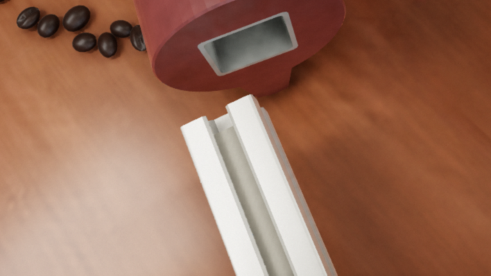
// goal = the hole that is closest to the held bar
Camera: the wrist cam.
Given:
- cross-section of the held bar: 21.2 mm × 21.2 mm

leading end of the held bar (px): [225, 119]
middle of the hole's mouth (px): [250, 46]
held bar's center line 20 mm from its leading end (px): [252, 185]
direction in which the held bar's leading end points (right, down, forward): [-0.36, -0.88, 0.31]
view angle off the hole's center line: 65.3°
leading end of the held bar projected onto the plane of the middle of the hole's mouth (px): [208, 65]

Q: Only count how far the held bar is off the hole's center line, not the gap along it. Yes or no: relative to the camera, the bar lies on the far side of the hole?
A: Yes

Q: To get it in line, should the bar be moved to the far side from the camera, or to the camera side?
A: To the camera side, 3.8 mm.

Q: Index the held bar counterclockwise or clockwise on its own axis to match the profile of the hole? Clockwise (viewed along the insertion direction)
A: clockwise

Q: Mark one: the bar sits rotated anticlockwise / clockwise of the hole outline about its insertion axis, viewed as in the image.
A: anticlockwise

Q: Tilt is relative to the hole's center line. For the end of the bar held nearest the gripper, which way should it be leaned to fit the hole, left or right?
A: left

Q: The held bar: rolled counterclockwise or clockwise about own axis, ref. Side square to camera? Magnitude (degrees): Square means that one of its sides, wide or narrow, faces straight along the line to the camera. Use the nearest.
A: 9.4° counterclockwise
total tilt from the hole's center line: 4.6°
